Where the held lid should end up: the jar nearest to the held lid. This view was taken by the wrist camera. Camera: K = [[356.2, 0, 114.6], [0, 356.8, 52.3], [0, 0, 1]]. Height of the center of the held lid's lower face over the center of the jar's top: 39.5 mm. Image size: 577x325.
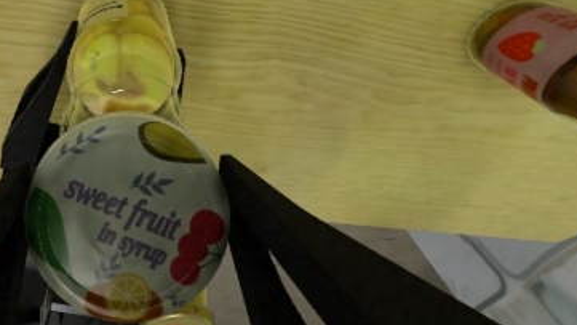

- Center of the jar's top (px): (124, 141)
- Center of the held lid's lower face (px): (126, 208)
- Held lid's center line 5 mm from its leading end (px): (126, 215)
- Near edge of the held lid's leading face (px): (124, 110)
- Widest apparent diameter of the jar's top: 130 px
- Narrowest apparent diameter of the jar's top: 95 px
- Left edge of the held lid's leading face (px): (29, 209)
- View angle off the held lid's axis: 24 deg
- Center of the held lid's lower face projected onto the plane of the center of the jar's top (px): (124, 120)
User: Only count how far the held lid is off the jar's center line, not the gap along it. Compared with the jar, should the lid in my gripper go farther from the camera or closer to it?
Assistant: It should go farther from the camera.
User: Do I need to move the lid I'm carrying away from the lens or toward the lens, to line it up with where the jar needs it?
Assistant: I need to move it away from the lens.
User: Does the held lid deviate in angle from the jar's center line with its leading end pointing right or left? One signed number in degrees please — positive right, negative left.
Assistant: 0
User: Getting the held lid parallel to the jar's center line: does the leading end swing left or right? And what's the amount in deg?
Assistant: 0 deg
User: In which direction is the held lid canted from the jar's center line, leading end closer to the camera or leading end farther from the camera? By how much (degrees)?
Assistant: 31 deg farther
